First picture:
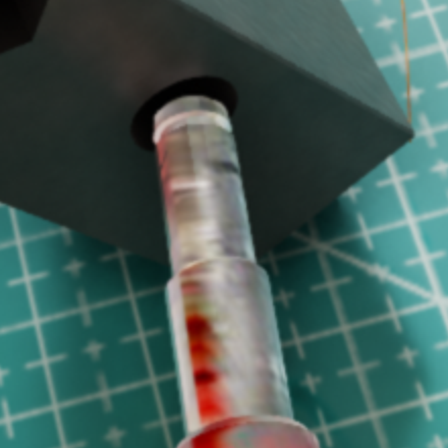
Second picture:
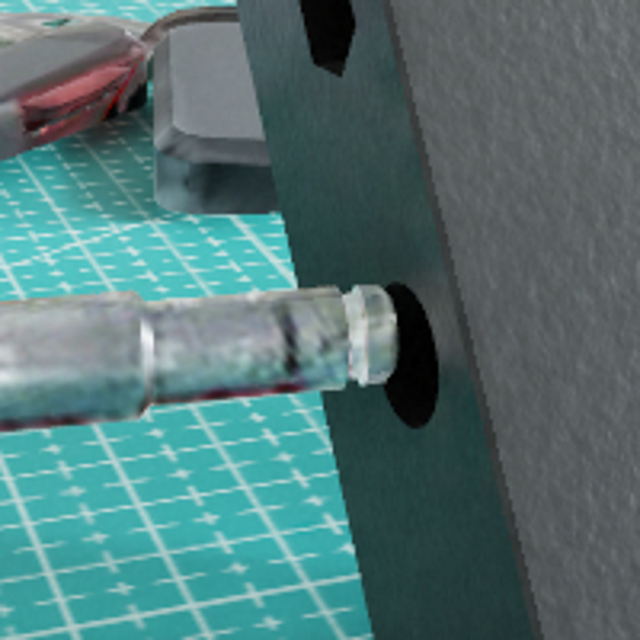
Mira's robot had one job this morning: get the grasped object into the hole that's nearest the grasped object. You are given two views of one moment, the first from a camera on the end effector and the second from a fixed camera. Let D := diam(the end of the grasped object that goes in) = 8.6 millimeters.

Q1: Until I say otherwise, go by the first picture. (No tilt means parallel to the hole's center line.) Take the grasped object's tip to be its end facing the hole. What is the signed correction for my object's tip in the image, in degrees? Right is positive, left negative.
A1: -13°

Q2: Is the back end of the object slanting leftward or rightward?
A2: It slants leftward.

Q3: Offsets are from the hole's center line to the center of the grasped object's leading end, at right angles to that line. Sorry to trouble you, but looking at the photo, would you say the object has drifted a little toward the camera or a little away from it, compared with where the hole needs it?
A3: toward
